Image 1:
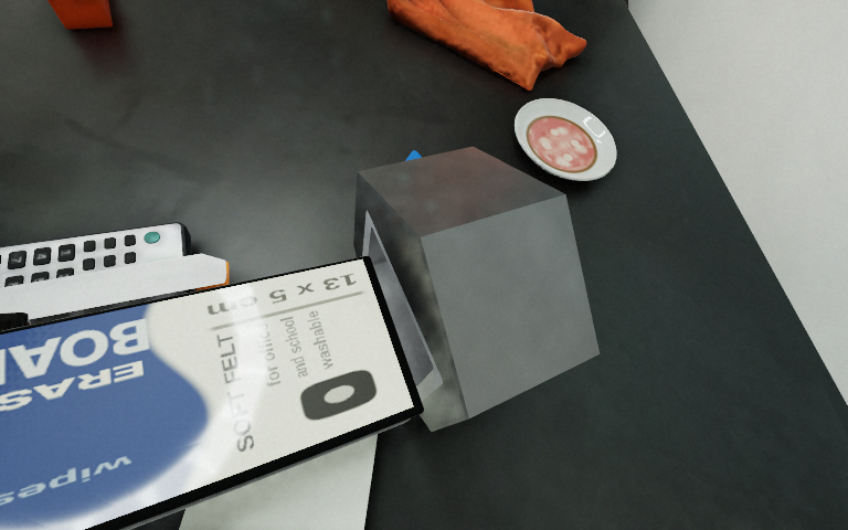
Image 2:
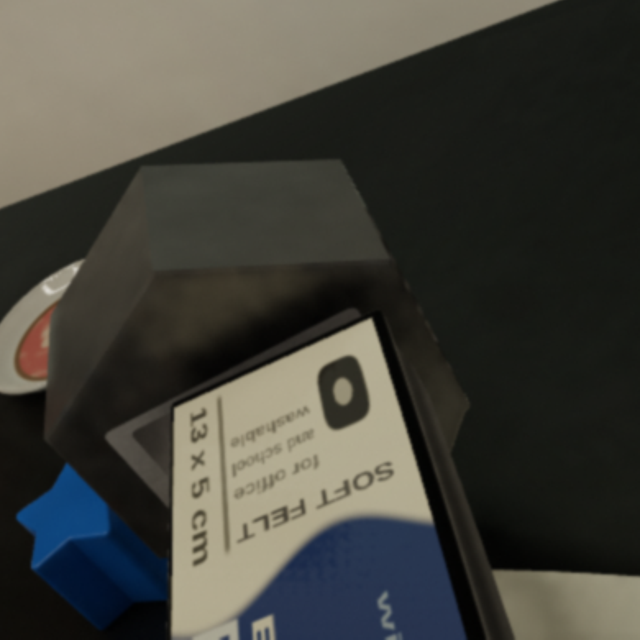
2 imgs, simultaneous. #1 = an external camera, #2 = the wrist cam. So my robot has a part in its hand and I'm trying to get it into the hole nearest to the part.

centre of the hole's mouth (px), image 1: [394, 308]
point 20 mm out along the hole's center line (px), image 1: [343, 326]
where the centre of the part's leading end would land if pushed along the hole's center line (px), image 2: [293, 374]
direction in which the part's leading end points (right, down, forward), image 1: [0.91, -0.21, 0.37]

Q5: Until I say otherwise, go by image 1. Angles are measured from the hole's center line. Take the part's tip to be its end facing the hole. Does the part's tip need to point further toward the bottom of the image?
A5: No

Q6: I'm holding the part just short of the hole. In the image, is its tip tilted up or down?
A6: Down

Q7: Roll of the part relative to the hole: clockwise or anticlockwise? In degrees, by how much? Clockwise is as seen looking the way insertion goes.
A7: 1° clockwise
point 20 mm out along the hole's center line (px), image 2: [279, 485]
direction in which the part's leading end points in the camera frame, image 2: [-0.08, -0.51, 0.86]
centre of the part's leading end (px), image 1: [388, 340]
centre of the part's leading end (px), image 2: [300, 398]
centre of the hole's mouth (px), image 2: [265, 423]

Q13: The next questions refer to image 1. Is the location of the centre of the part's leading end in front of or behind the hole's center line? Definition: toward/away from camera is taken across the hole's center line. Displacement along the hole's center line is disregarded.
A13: in front
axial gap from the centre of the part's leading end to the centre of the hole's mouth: 8.6 mm
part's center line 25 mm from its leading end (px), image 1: [313, 362]

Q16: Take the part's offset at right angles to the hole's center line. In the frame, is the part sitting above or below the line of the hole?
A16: Below

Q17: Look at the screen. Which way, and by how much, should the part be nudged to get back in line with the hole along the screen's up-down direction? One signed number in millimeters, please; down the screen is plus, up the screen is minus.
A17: -9.7 mm
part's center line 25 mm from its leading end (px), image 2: [314, 478]

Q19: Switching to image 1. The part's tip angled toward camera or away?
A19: away
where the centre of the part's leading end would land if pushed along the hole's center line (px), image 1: [412, 331]

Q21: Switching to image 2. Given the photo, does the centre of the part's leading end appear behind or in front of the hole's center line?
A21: in front

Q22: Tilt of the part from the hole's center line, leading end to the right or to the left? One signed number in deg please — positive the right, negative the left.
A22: 4
